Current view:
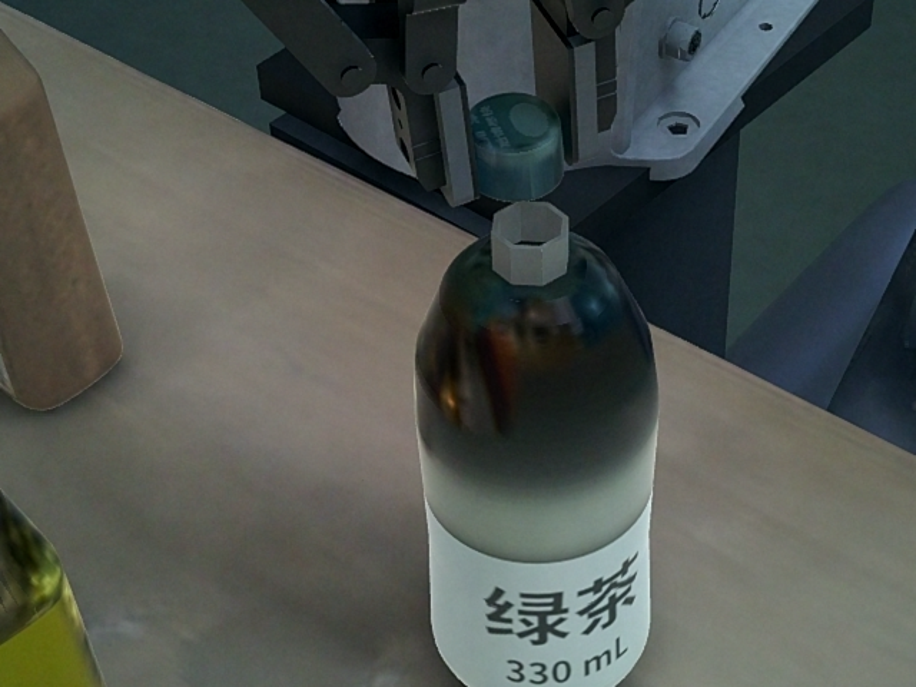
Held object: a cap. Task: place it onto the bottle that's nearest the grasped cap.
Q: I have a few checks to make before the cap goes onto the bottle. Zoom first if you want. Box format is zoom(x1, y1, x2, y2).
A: zoom(430, 60, 660, 290)
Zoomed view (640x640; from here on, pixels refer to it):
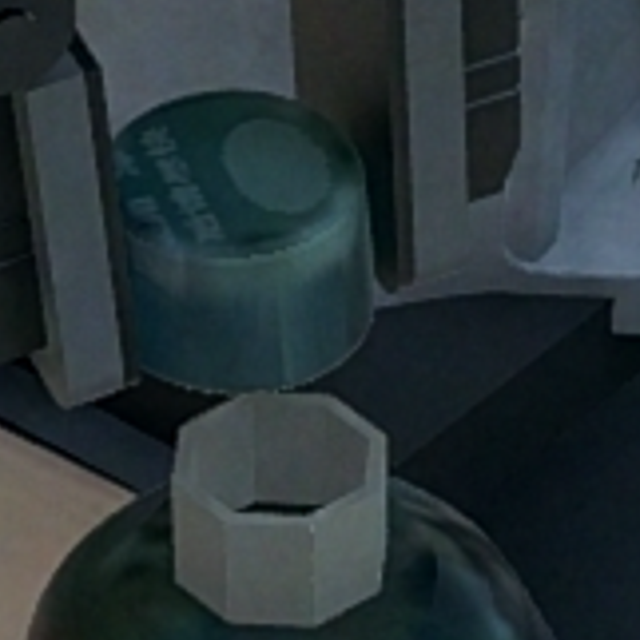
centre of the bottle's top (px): [278, 458]
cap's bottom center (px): [242, 310]
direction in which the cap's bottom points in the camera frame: [0.09, 0.70, 0.70]
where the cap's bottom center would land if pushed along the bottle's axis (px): [247, 467]
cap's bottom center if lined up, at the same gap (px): [274, 300]
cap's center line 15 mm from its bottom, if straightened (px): [237, 169]
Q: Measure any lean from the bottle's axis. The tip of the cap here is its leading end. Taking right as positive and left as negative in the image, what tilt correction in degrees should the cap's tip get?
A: -3°
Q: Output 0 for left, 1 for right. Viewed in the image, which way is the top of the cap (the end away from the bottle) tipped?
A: 0
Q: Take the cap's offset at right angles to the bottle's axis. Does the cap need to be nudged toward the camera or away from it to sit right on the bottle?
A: Away from it
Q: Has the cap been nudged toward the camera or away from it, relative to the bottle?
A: Toward it
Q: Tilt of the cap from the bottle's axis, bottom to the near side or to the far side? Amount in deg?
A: far side, 2 degrees
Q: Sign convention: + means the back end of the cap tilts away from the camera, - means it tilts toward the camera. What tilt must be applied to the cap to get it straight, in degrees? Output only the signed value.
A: +2
